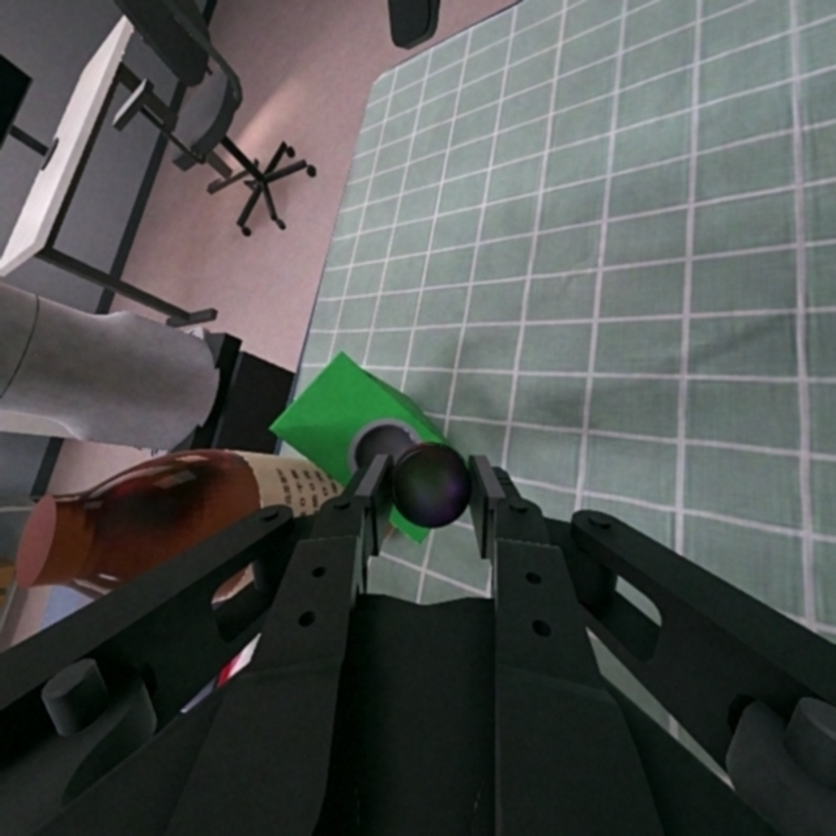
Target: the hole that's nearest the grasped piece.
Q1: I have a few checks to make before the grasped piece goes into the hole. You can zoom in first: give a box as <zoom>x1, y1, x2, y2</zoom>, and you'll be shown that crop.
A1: <zoom>270, 410, 480, 620</zoom>
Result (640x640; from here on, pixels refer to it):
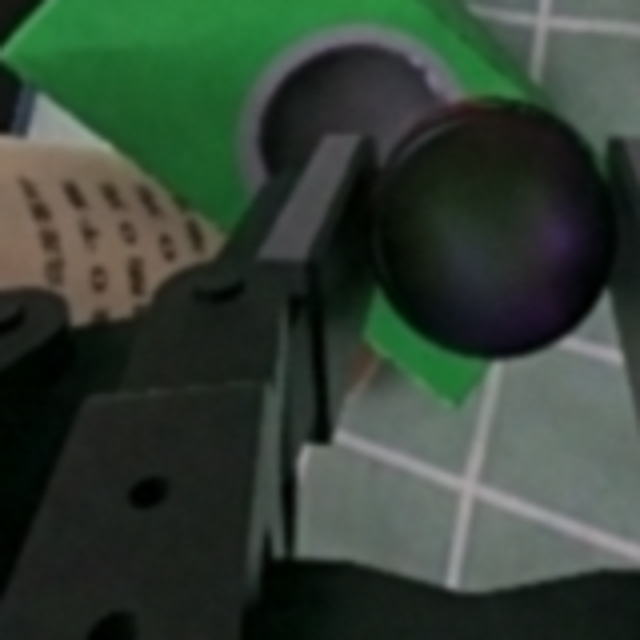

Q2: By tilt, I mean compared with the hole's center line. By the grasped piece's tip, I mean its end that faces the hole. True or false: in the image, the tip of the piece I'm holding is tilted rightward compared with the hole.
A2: True

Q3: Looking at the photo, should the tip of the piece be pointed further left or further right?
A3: It should be pointed further left.

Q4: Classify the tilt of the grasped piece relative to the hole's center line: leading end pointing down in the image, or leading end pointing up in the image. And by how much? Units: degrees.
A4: down, 10.7 degrees

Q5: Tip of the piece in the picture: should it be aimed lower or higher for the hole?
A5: higher

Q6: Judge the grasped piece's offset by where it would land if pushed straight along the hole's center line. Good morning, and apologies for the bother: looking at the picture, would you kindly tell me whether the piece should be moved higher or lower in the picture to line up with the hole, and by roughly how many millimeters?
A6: Higher, by 3.5 mm

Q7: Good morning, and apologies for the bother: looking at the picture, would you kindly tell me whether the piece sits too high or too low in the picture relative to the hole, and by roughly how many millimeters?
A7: Too low, by 3.5 mm

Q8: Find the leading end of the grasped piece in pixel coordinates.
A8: x=490, y=214

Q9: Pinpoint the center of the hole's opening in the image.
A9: x=358, y=141

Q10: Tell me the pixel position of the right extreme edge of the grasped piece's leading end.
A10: x=609, y=209

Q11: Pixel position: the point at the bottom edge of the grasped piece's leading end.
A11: x=490, y=335

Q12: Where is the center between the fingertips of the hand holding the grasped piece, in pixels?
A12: x=491, y=218

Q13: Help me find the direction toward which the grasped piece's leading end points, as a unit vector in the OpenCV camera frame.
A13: [0.04, 0.11, 0.99]

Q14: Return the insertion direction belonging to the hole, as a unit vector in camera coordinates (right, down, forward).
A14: [-0.22, -0.07, 0.97]

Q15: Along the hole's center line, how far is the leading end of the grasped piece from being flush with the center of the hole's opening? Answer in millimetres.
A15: Hard to tell when looking along the axis: roughly 25 to 42 mm. A side view would help.

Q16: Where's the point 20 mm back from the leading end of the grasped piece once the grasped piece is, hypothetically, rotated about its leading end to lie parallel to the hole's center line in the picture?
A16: x=535, y=261

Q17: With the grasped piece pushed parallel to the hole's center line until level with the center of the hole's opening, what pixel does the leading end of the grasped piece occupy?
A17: x=436, y=156
